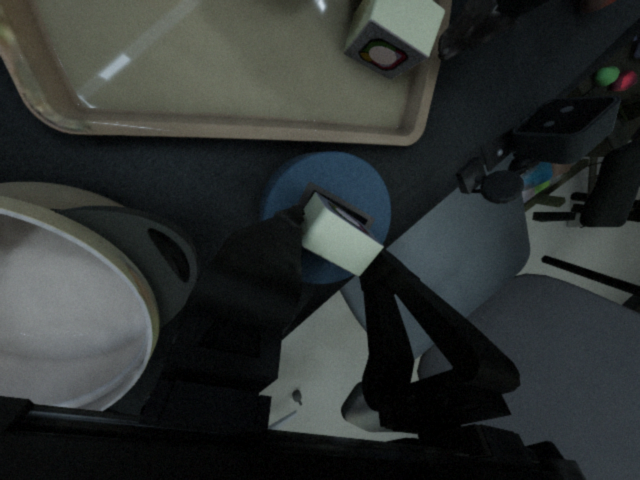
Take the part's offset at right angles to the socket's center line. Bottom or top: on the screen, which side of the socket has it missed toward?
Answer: top
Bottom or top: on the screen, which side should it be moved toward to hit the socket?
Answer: bottom
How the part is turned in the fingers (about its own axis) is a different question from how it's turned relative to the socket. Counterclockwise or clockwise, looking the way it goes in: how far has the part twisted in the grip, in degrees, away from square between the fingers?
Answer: clockwise, 7 degrees
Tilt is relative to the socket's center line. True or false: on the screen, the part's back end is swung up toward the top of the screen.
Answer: False
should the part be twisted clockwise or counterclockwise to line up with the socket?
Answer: counterclockwise
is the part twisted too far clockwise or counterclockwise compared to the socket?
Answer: clockwise
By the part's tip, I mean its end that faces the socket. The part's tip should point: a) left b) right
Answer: a
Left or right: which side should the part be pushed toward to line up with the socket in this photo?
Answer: right
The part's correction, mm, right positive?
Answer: 3.3 mm
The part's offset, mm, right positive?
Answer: -3.3 mm
